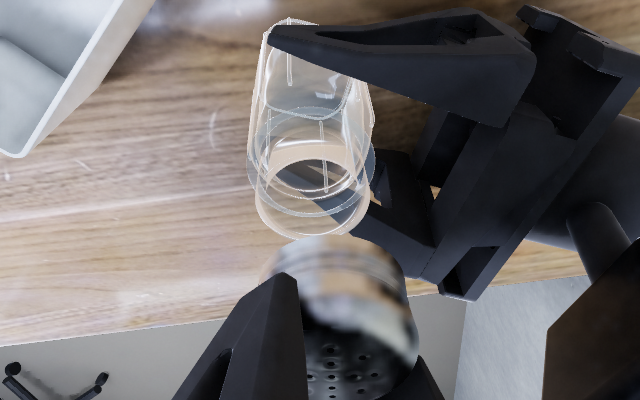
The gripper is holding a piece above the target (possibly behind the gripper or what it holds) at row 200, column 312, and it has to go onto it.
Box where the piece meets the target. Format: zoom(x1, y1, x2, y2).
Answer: zoom(130, 60, 470, 400)
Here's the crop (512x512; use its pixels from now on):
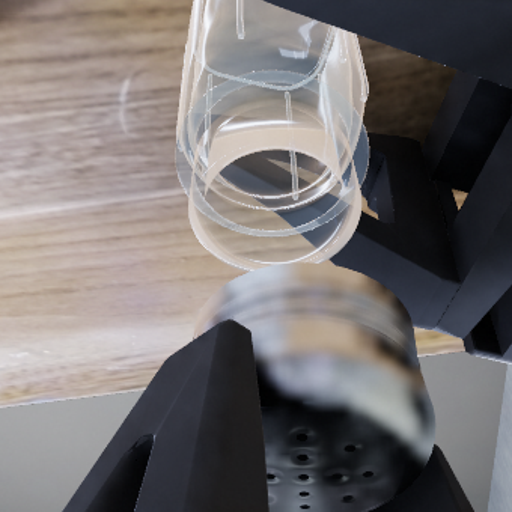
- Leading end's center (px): (303,343)
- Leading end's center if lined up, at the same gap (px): (280,305)
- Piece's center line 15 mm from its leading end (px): (303,431)
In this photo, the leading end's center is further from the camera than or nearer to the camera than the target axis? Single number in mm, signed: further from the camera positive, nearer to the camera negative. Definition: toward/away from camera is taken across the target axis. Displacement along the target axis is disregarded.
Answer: 8.7
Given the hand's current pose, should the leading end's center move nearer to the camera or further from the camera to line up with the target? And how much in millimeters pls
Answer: 8.7 mm nearer
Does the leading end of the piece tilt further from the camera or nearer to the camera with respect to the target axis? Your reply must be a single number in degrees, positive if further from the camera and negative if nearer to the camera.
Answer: 1
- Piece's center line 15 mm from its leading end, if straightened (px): (311,431)
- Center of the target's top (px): (275,211)
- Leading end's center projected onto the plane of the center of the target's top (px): (295,248)
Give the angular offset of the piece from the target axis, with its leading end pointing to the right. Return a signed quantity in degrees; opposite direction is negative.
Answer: 4
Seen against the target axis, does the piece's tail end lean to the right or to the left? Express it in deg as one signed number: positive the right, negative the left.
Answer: -4
